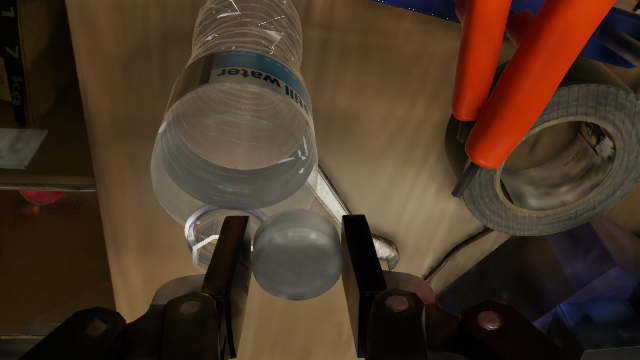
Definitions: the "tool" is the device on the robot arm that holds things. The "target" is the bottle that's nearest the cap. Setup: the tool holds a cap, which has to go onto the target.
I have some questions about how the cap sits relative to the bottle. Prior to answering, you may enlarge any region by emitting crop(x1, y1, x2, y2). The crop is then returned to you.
crop(130, 20, 470, 360)
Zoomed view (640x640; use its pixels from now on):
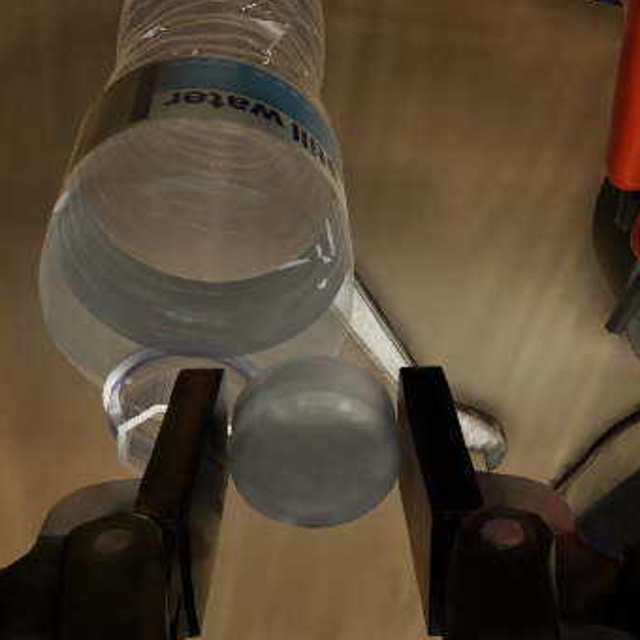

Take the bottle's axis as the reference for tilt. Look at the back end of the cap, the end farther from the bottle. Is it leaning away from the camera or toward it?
Toward it

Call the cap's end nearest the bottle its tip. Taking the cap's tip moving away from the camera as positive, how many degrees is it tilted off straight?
6.7°

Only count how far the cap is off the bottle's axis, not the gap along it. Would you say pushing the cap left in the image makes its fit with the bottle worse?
No

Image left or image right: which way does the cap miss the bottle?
Image right

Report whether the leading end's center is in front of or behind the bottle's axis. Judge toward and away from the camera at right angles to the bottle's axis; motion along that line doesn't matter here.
in front

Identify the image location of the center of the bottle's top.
(179, 450)

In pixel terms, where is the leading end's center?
(314, 423)

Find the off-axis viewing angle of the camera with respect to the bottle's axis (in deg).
47.9°

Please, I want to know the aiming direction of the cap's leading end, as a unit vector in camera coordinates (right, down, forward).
[-0.04, -0.53, 0.85]

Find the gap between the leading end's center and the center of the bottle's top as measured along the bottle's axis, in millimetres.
3 mm

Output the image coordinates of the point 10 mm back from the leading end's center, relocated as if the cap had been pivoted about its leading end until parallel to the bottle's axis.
(315, 471)

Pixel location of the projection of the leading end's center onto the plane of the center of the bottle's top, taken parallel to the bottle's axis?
(314, 408)
